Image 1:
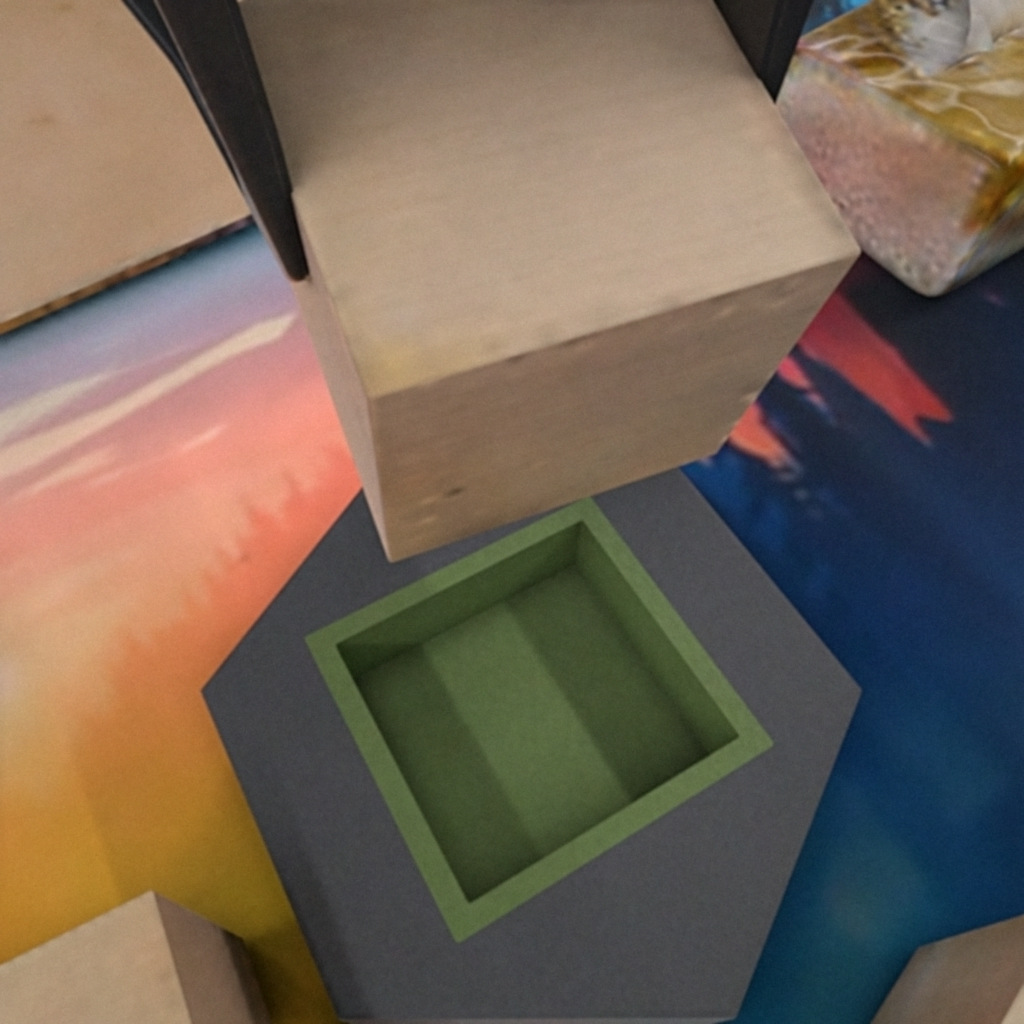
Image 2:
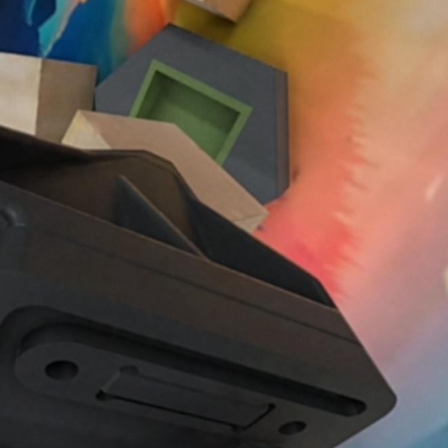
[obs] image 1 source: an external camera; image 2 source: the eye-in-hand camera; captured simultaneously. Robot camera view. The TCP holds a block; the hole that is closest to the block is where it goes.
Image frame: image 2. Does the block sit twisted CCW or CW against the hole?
It sits twisted 9° CW.
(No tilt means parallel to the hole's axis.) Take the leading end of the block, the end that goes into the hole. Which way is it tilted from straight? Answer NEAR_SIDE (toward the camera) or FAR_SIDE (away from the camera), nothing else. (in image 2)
NEAR_SIDE
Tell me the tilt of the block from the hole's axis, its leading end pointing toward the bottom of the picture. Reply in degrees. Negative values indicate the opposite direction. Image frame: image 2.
10
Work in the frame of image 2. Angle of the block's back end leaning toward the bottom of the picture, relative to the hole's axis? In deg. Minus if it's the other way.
-10
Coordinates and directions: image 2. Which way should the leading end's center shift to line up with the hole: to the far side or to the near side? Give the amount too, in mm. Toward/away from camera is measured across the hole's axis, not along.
Far side, 14.8 mm
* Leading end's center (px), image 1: x=500, y=366
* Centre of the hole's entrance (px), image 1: x=532, y=689
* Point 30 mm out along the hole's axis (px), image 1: x=536, y=627
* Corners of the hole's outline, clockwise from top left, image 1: x=334, y=644, x=582, y=519, x=740, y=736, x=468, y=904
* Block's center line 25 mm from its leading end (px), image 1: x=511, y=284
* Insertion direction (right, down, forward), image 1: [-0.01, 0.53, 0.85]
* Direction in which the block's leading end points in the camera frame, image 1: [-0.09, 0.35, 0.93]
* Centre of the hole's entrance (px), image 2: x=173, y=136
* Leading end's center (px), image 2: x=178, y=214
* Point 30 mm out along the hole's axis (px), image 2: x=148, y=140
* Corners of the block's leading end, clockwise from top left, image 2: x=174, y=123, x=270, y=213, x=183, y=309, x=114, y=215
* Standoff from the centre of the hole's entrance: 51.1 mm
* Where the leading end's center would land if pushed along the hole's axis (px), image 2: x=217, y=192
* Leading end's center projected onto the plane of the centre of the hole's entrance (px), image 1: x=500, y=516
